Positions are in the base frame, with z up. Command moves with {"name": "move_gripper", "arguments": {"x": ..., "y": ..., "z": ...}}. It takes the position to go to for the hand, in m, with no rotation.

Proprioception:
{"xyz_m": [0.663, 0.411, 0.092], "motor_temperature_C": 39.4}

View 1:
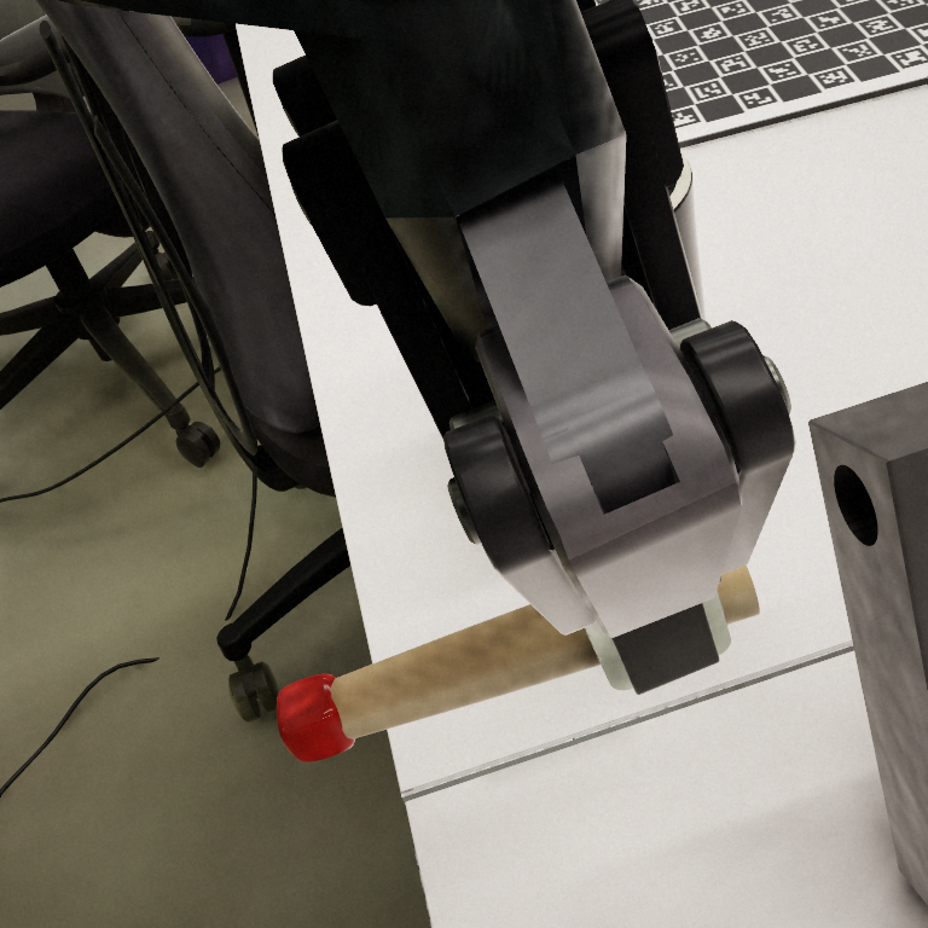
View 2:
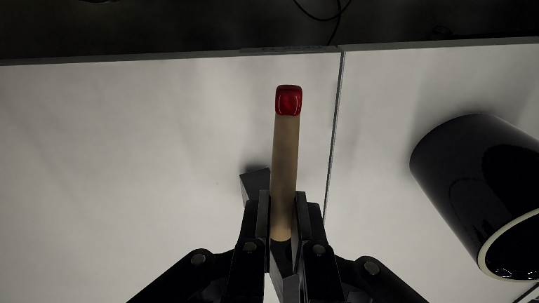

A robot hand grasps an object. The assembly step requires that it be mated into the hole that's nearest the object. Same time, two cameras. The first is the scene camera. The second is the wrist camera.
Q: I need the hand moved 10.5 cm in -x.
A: {"name": "move_gripper", "arguments": {"x": 0.558, "y": 0.411, "z": 0.092}}
